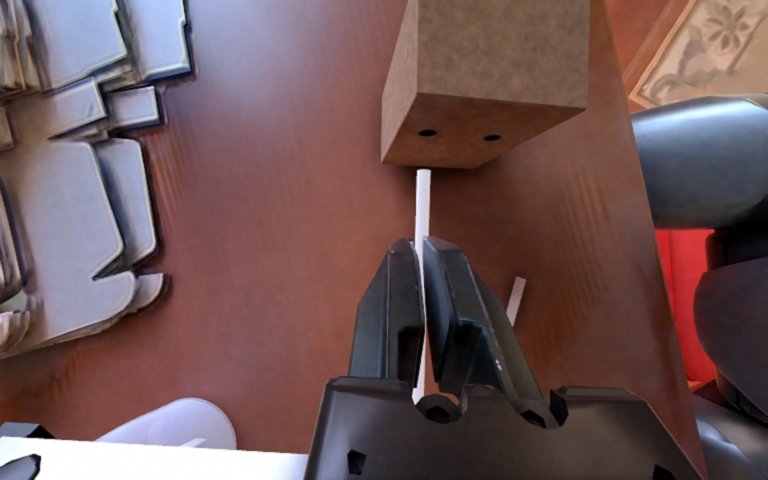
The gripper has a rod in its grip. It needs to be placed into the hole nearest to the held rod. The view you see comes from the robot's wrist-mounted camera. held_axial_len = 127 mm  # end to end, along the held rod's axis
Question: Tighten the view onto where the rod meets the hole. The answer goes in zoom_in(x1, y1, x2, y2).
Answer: zoom_in(340, 80, 480, 220)
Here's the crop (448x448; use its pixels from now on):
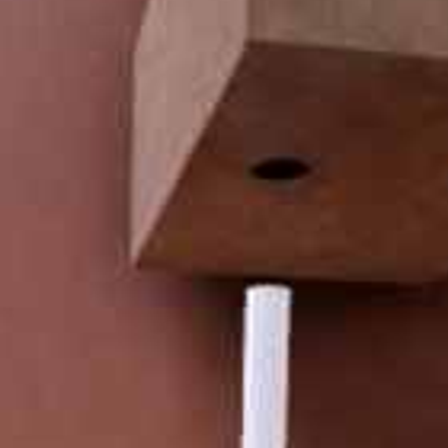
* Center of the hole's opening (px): (279, 170)
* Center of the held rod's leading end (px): (268, 289)
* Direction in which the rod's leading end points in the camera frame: [0.01, -1.00, -0.09]
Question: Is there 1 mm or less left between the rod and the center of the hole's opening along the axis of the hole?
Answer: No
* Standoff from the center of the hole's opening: 12.5 mm
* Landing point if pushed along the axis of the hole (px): (270, 185)
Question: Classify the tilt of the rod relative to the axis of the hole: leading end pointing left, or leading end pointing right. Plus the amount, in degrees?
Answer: 0°
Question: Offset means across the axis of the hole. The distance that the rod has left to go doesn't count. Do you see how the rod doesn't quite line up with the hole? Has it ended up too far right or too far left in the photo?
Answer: It's ended up too far left.
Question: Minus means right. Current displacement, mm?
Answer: 1.1 mm
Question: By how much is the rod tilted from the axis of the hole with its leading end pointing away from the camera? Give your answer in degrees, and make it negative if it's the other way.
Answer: -4
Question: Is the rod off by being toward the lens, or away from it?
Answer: Away from the lens, 4.7 mm.
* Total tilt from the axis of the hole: 4°
